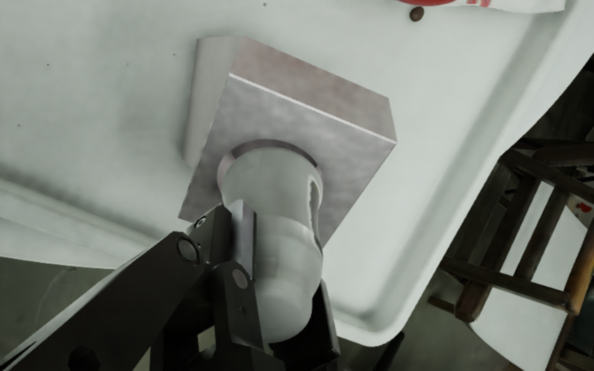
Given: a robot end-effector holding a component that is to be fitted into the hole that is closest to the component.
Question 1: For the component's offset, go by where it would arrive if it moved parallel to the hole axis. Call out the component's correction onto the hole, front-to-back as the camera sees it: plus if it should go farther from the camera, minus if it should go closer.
+1 mm
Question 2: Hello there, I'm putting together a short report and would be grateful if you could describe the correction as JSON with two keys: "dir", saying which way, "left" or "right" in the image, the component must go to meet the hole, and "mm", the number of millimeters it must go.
{"dir": "left", "mm": 2}
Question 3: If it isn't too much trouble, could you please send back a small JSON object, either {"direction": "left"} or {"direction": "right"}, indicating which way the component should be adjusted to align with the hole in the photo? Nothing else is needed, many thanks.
{"direction": "left"}
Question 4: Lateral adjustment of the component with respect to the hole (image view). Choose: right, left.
Left
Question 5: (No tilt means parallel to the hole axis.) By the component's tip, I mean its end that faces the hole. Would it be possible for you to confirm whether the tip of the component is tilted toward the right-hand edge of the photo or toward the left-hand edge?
It is tilted toward the left-hand edge.
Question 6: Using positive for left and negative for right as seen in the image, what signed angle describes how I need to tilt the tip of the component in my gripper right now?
-4°
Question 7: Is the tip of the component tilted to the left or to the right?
The tip is tilted to the left.
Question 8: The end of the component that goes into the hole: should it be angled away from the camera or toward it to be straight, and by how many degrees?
Toward the camera, 7°
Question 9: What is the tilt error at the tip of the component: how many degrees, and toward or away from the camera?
7° away from the camera
